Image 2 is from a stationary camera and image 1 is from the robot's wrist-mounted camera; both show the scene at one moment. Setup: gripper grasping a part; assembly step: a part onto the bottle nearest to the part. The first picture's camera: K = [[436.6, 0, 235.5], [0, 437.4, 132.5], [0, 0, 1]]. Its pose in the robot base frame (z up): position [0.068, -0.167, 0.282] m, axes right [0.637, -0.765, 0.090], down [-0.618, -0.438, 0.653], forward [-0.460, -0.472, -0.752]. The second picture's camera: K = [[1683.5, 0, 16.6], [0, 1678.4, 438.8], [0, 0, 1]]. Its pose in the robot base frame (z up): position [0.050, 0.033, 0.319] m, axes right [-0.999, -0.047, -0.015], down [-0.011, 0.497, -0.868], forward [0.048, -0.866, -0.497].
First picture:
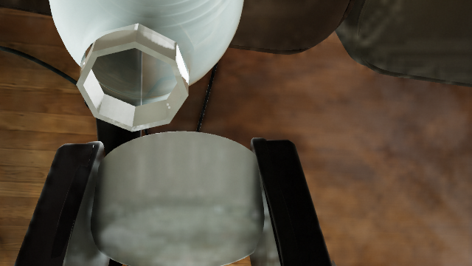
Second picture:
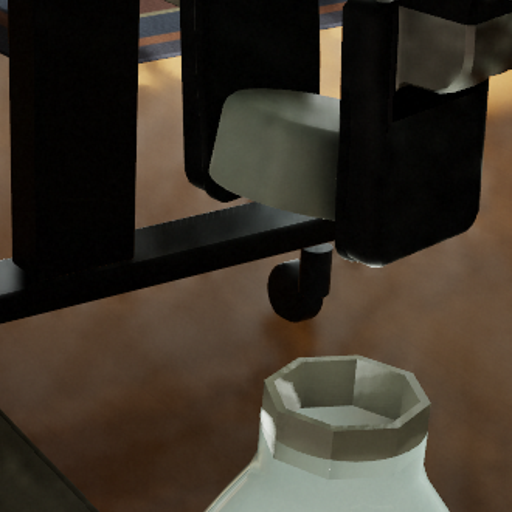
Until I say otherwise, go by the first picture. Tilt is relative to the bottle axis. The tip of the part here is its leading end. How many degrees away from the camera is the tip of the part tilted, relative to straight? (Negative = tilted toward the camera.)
-12.2°
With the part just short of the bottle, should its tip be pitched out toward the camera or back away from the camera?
Back away from the camera
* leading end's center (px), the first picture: (182, 179)
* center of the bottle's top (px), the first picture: (133, 90)
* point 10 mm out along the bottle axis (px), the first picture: (129, 118)
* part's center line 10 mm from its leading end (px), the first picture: (182, 231)
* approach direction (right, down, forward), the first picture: [-0.09, -0.65, 0.75]
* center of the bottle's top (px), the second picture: (346, 390)
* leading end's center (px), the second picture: (308, 192)
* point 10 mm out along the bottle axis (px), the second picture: (352, 330)
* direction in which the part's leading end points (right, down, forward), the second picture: [-0.16, 0.91, 0.39]
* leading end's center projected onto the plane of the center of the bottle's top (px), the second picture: (294, 363)
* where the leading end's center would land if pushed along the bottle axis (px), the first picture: (182, 89)
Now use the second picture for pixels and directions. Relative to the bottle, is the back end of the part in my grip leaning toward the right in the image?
Yes
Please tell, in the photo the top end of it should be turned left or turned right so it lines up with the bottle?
left
